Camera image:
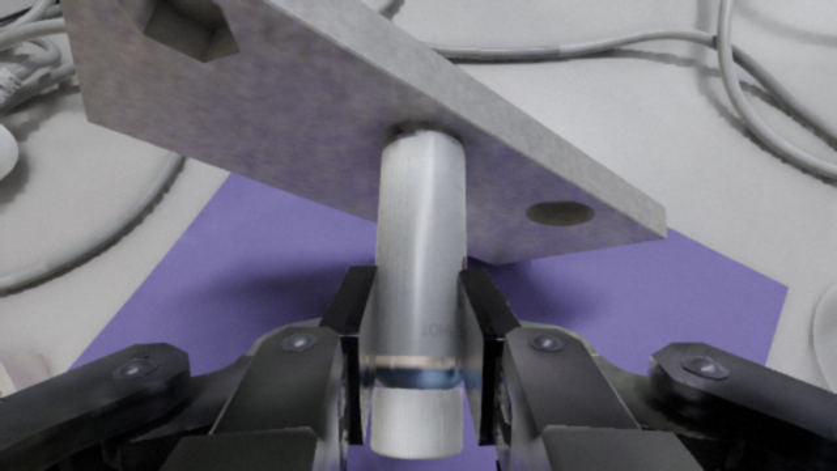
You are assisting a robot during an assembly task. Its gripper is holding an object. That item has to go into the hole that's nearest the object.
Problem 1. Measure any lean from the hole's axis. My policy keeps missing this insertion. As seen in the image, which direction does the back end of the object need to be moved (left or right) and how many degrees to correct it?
Left, 7 degrees

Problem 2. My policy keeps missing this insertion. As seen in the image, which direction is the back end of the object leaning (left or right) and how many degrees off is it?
Right, 7 degrees
